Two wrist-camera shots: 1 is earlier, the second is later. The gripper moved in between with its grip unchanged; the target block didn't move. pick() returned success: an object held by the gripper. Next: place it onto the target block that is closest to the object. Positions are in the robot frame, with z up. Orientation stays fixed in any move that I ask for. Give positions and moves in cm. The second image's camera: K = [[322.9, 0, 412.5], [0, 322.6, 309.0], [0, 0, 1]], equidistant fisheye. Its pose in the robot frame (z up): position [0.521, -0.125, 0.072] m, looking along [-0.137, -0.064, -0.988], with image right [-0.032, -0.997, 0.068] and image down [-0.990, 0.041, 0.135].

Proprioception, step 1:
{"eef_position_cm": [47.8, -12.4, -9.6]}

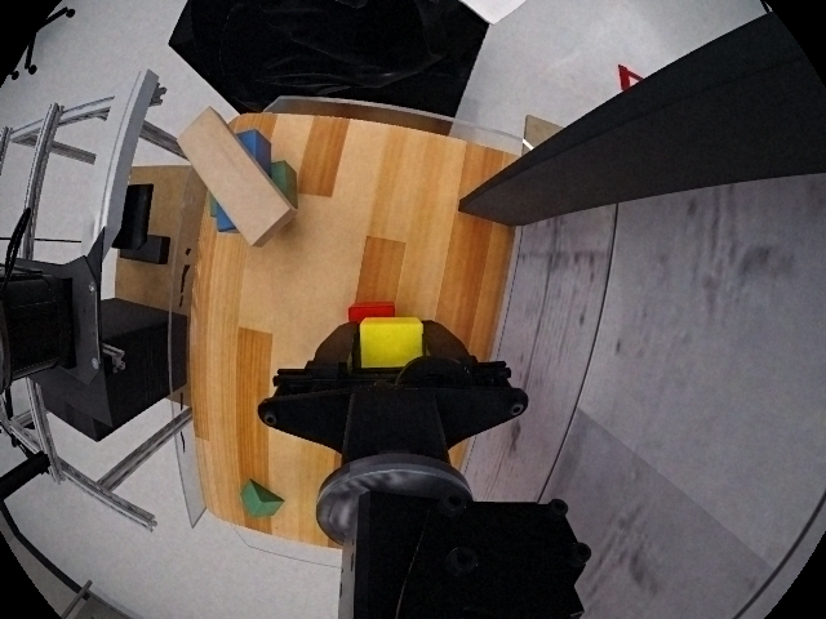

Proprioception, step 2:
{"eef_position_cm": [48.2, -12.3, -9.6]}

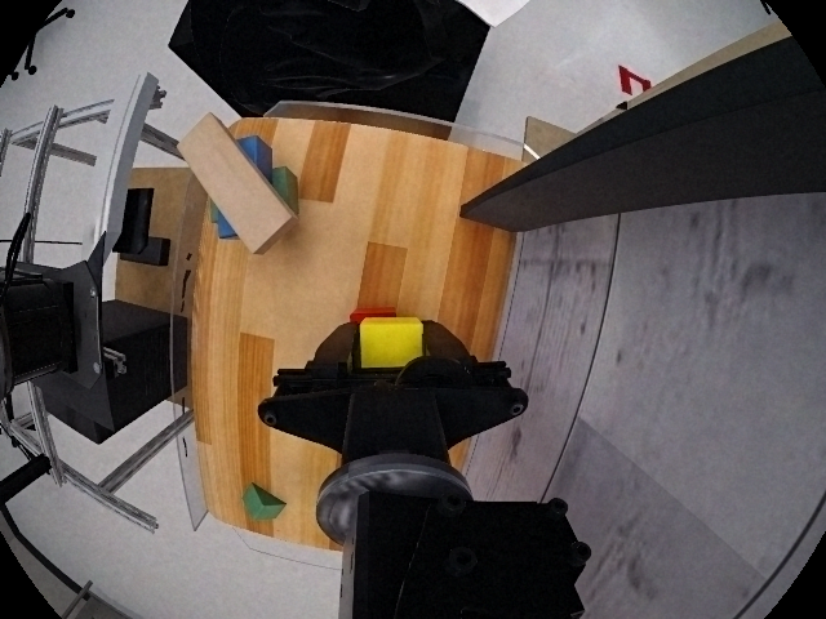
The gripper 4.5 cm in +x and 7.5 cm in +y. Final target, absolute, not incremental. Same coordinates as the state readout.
[52.7, -4.8, -9.6]
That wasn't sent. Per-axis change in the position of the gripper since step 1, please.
[0.4, 0.1, 0.0]
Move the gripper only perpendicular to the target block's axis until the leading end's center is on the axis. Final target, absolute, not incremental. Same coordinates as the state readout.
[48.1, -11.2, -9.6]
